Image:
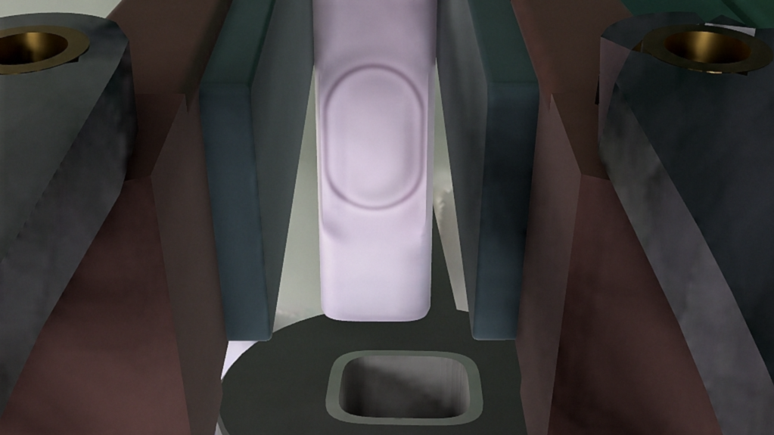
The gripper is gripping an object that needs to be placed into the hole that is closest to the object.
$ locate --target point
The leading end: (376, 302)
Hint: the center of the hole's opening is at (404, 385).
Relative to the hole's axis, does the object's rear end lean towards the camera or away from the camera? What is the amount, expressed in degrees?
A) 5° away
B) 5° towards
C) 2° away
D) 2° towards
D
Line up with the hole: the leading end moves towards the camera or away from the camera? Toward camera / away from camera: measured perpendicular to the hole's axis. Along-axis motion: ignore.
towards
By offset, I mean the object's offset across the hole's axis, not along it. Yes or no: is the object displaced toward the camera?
No
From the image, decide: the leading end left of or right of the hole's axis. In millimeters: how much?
left, 3.8 mm
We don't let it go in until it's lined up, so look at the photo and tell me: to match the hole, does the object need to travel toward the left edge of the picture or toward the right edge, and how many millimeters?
Toward the right edge, 3.8 mm
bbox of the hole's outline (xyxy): [338, 355, 470, 418]
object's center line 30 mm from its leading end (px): (375, 77)
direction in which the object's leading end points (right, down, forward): [0.00, 0.92, 0.38]
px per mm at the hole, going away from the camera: 3.9
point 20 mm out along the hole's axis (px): (406, 244)
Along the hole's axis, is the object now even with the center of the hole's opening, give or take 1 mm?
no
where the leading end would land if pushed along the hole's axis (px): (376, 372)
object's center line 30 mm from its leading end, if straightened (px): (376, 75)
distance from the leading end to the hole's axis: 5.0 mm
